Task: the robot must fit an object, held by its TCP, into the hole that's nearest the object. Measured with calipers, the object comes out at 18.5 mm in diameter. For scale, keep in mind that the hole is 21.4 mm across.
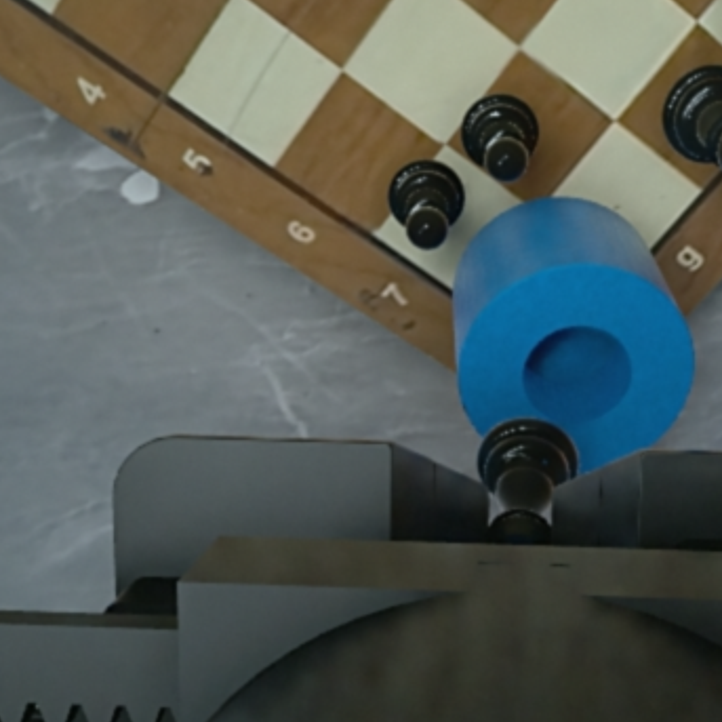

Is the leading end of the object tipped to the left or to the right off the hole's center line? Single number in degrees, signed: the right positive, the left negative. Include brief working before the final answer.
Leading end at (528, 457)
20 mm back along its center line: (521, 526)
If it were straight, that would be at (538, 523)
The difference has a component of 18.1 px to the left
At about 6.05 px/mm, that's 18.1 / 6.05 = 3.0 mm
Its back end leans asin(3.0 / 20) = 9° that way, so its leading end points to the right
So: 9
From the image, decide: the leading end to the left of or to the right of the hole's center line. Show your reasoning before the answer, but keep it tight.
Leading end at (528, 457), hole at (577, 375)
Gap along the axis ≈ 18.4 mm
Pushed straight in, it lands at (519, 406)
Its miss has a component of 62.6 px to the left
Scale that way ≈ 5.11 px/mm
Offset = 62.6 / 5.11 = 12.3 mm
So: Left
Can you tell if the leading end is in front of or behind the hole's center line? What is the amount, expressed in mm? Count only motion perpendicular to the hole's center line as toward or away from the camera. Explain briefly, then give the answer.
Leading end at (528, 457), hole at (577, 375)
Gap along the axis ≈ 18.4 mm
Pushed straight in, it lands at (519, 406)
Its miss has a component of 18.4 px away from the viewer
Scale that way ≈ 4.43 px/mm
Offset = 18.4 / 4.43 = 4.2 mm
So: 4.2 mm behind
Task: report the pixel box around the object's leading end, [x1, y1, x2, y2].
[477, 414, 579, 498]
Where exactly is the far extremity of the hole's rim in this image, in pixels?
(586, 421)
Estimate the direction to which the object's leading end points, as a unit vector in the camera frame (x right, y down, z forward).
[0.07, -0.49, 0.87]
